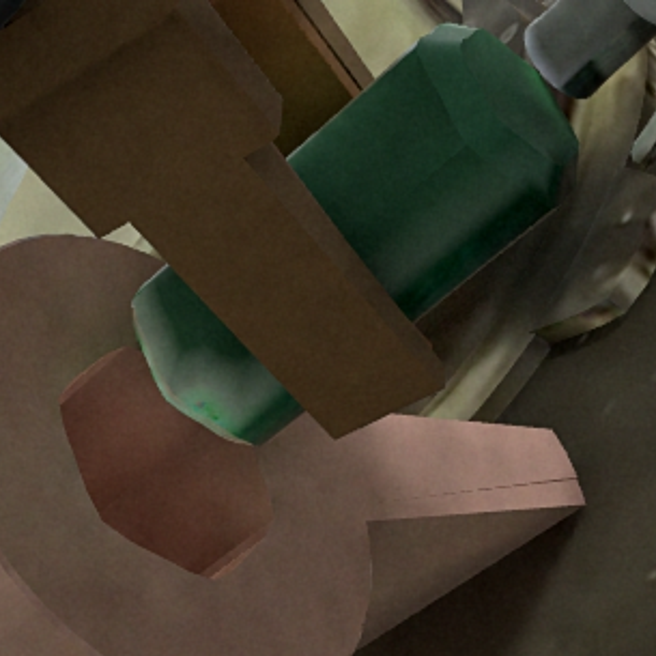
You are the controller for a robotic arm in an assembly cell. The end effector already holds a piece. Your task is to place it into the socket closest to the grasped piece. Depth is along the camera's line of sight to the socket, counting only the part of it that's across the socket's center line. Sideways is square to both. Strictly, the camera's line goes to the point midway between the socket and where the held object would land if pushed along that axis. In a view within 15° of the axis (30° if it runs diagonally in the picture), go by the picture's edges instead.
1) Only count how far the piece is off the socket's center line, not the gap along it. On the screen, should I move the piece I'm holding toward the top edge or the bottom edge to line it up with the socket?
bottom
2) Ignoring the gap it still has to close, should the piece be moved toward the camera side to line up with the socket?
Yes
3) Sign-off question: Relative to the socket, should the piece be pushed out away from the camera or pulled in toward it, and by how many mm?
In toward the camera, 6.3 mm
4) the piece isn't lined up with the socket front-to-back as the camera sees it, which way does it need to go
forward, toward the camera
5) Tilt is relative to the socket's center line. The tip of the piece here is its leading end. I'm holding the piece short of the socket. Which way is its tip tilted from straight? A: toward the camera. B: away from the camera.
A
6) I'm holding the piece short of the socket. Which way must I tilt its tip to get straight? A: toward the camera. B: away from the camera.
B
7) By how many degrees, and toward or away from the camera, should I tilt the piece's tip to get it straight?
5 degrees, away from the camera.
